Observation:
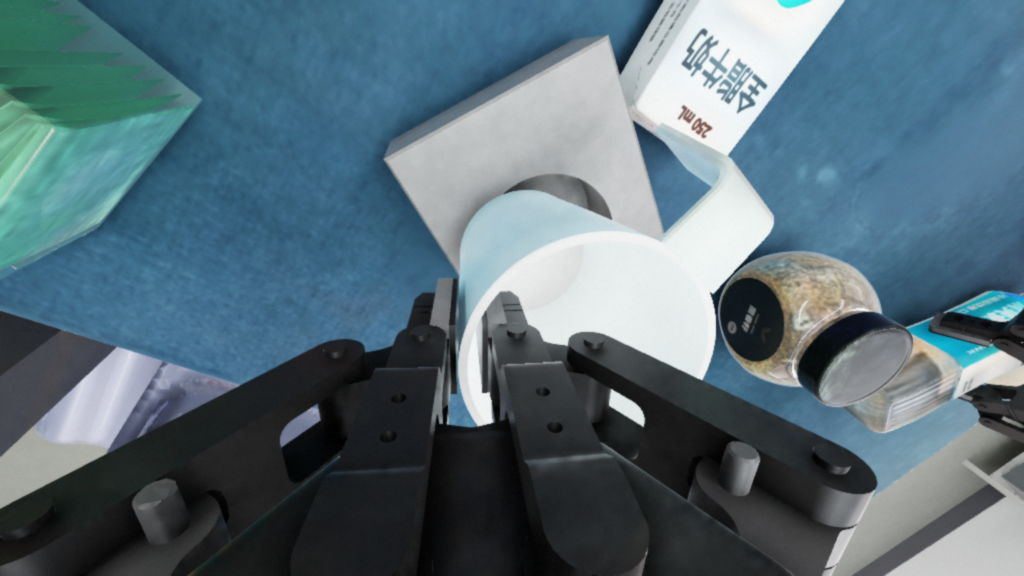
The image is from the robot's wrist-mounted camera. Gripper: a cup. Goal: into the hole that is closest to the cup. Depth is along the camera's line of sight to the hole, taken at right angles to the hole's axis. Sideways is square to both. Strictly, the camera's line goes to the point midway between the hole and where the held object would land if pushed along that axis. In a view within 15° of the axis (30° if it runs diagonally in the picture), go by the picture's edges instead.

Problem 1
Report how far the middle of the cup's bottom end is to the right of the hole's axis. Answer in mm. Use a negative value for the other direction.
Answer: -13.6
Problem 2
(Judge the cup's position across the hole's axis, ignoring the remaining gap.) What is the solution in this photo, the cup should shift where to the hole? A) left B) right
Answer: B
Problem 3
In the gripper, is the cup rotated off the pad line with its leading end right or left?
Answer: left
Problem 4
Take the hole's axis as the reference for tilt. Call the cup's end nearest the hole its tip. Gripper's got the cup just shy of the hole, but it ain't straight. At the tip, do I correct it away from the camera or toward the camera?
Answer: Toward
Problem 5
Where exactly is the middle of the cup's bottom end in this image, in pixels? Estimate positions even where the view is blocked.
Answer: x=524, y=254
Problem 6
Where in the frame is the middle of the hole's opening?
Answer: x=547, y=243
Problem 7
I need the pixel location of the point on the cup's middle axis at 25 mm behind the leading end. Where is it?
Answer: x=534, y=271
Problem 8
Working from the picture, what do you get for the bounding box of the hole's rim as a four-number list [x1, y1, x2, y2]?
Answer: [478, 173, 613, 303]
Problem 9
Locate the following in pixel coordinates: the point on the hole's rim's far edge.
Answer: x=575, y=292
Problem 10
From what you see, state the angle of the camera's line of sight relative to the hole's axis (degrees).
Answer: 28
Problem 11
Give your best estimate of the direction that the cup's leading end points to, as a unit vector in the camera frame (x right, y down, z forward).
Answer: [-0.17, -0.38, 0.91]
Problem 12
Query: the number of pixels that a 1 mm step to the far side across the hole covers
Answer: 1.6
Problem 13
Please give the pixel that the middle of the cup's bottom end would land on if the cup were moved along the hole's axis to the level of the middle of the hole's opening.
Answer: x=521, y=249
